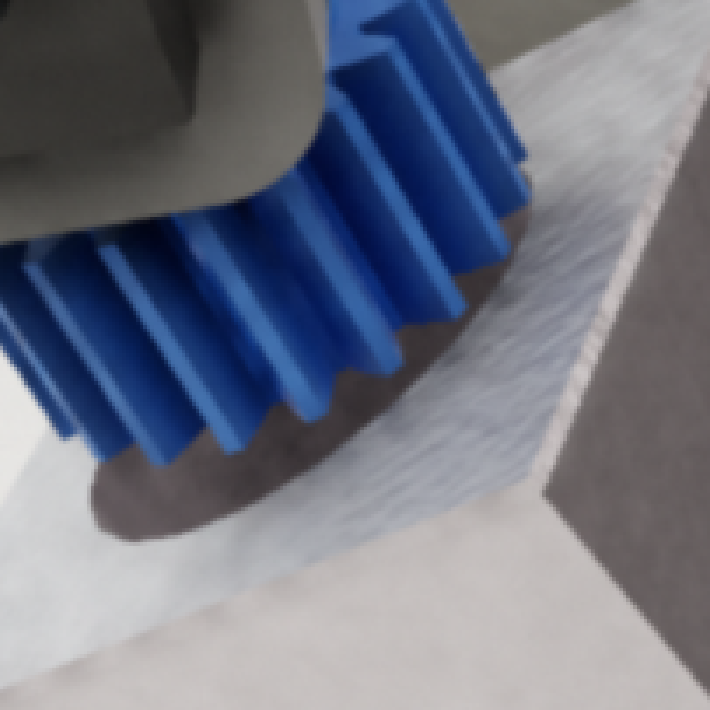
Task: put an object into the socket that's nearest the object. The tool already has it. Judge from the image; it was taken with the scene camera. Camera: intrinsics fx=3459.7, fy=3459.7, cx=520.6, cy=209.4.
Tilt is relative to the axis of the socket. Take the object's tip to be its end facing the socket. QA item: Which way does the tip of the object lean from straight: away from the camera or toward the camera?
The tip leans 9.8° away from the camera.
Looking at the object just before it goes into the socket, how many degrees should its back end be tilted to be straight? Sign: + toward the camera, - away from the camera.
-9.8°
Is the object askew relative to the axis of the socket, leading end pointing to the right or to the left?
left
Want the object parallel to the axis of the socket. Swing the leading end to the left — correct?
no
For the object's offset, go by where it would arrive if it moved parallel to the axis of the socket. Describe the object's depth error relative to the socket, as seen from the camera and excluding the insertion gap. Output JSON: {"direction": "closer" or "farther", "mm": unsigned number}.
{"direction": "closer", "mm": 3.5}
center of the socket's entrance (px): [307, 341]
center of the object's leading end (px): [284, 276]
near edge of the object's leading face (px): [371, 388]
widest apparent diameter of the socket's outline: 551 px
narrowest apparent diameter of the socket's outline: 190 px
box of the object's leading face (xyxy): [44, 104, 531, 464]
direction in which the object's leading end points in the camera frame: [0.42, 0.76, 0.49]
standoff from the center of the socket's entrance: 4.1 mm
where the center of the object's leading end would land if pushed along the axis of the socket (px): [344, 348]
